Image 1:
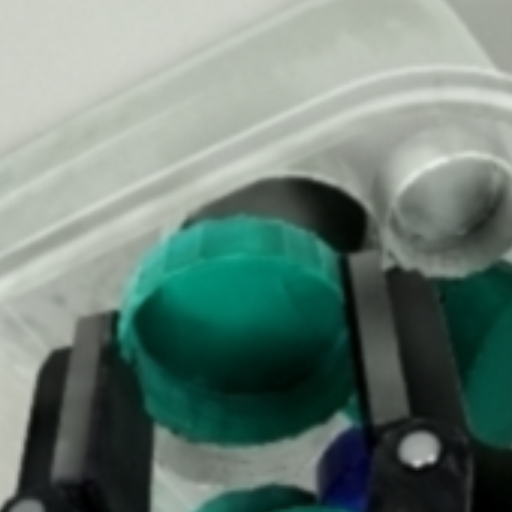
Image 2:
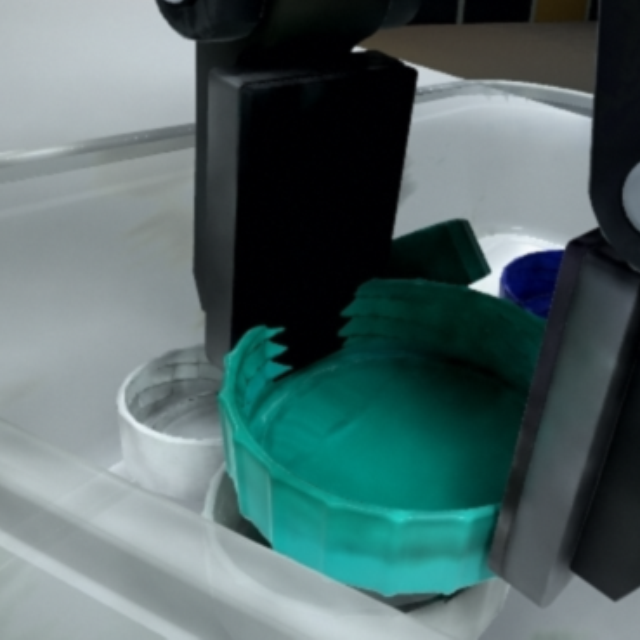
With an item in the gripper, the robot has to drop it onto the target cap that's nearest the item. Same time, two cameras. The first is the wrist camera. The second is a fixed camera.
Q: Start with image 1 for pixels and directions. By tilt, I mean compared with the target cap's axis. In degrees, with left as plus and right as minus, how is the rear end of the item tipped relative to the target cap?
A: +6°
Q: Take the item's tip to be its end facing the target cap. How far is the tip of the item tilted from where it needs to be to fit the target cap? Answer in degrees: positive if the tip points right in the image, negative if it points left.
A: +6°
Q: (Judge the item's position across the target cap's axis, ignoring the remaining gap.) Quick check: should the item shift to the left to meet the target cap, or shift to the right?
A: It should shift to the right.
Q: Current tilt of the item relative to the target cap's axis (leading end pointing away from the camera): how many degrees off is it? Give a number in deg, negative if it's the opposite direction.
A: +2
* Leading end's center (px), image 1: (242, 310)
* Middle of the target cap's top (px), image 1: (276, 268)
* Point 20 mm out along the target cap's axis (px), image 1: (294, 346)
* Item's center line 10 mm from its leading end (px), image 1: (242, 351)
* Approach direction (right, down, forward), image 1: [-0.11, -0.64, 0.76]
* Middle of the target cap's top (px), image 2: (375, 488)
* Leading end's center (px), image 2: (412, 454)
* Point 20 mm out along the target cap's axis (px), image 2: (386, 356)
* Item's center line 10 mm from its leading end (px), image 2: (423, 388)
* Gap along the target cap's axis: 10 mm
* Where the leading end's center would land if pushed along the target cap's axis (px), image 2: (405, 522)
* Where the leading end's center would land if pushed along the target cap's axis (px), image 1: (235, 271)
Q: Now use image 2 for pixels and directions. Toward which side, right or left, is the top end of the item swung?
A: right
